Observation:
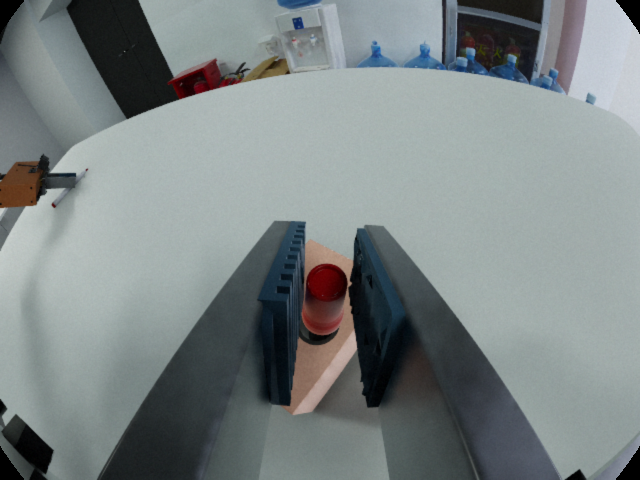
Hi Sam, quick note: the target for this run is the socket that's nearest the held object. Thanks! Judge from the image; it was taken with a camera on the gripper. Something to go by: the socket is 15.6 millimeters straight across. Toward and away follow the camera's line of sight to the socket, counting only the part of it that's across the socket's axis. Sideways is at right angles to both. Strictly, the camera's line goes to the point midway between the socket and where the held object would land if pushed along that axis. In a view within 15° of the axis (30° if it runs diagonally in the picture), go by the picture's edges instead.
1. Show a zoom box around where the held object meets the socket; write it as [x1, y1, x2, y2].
[280, 260, 420, 400]
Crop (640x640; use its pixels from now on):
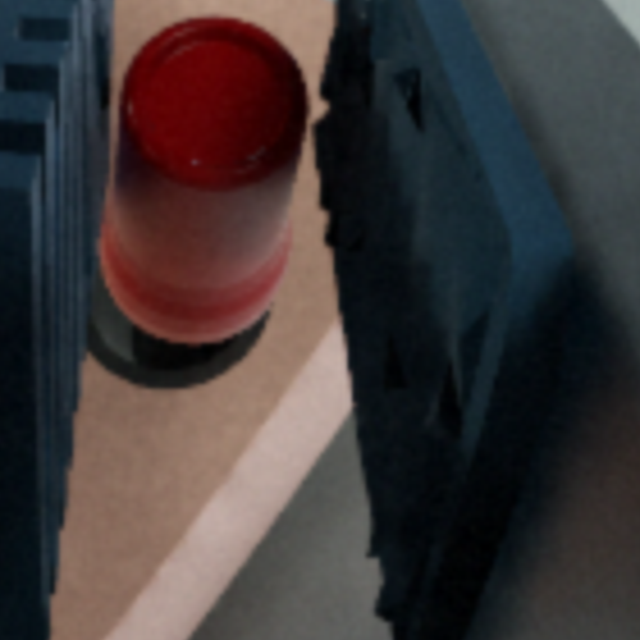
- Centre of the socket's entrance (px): (170, 290)
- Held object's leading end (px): (193, 255)
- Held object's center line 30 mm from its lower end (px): (213, 112)
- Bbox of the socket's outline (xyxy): [89, 212, 254, 370]
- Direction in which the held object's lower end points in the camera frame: [-0.03, 0.52, 0.85]
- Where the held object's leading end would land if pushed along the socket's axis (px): (229, 317)
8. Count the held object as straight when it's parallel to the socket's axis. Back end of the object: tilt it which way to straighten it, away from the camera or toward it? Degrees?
Away from the camera, 9°
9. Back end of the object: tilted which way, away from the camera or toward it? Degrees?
Toward the camera, 9°
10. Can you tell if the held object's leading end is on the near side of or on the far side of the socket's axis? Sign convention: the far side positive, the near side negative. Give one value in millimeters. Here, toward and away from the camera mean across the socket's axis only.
-5.3
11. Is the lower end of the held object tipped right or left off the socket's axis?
Left
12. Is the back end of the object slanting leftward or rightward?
It slants rightward.
